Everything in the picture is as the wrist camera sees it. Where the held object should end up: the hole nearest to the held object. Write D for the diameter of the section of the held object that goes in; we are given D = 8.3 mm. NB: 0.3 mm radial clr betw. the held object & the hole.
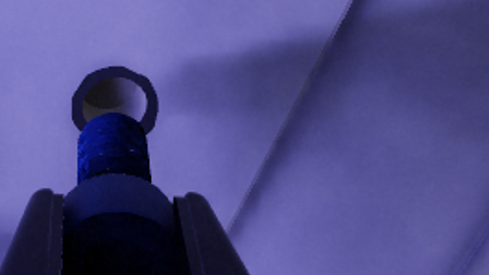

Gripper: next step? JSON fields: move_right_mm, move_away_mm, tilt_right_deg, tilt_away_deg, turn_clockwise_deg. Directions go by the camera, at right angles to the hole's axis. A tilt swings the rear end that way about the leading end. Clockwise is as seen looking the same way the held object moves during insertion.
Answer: {"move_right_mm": 1.4, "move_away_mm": 3.8, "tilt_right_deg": 6, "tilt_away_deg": 2, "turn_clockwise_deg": 0}
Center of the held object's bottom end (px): (112, 141)
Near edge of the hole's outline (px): (107, 78)
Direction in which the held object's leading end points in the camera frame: [-0.04, -0.45, 0.89]
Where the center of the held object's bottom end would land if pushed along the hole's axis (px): (97, 85)
